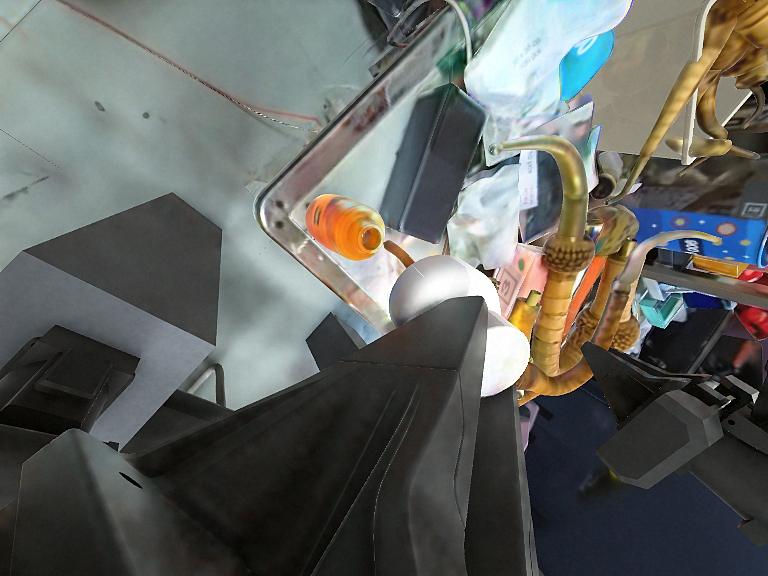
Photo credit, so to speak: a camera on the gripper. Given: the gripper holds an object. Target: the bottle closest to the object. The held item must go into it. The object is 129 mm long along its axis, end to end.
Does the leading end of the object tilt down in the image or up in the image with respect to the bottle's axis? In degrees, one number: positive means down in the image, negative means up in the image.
-7
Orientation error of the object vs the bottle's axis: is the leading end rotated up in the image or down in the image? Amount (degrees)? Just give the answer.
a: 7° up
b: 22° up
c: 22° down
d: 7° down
a
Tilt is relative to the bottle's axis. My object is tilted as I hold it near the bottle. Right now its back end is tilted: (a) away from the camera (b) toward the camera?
b
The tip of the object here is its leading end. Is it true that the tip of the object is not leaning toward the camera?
Yes
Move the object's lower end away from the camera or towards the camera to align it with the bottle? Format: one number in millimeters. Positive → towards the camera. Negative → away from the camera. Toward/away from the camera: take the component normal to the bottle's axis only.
8.3
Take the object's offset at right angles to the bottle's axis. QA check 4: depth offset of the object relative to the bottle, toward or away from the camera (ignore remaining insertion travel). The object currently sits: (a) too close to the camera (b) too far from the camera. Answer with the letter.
b
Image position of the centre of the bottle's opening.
(371,239)
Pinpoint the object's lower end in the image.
(388,244)
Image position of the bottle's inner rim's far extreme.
(380,243)
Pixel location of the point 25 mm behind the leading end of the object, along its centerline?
(397,254)
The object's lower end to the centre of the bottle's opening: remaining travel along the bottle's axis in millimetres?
9.2 mm
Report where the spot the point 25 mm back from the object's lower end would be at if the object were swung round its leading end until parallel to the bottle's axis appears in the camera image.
(407,253)
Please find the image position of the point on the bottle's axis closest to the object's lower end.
(377,242)
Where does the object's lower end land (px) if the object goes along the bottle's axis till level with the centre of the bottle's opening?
(382,242)
